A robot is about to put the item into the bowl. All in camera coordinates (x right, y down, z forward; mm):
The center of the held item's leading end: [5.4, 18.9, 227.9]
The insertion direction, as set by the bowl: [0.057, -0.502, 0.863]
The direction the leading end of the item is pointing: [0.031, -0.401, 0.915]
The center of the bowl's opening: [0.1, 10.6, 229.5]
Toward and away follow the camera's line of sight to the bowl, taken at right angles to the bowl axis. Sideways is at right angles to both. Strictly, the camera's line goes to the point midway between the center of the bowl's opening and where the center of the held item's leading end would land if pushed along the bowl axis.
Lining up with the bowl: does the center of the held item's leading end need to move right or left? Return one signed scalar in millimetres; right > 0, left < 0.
-6.0
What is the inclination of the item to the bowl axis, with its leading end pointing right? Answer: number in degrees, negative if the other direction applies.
-1
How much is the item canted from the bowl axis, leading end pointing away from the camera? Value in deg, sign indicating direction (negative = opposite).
+7
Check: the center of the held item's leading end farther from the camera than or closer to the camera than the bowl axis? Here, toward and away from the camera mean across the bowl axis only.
Farther
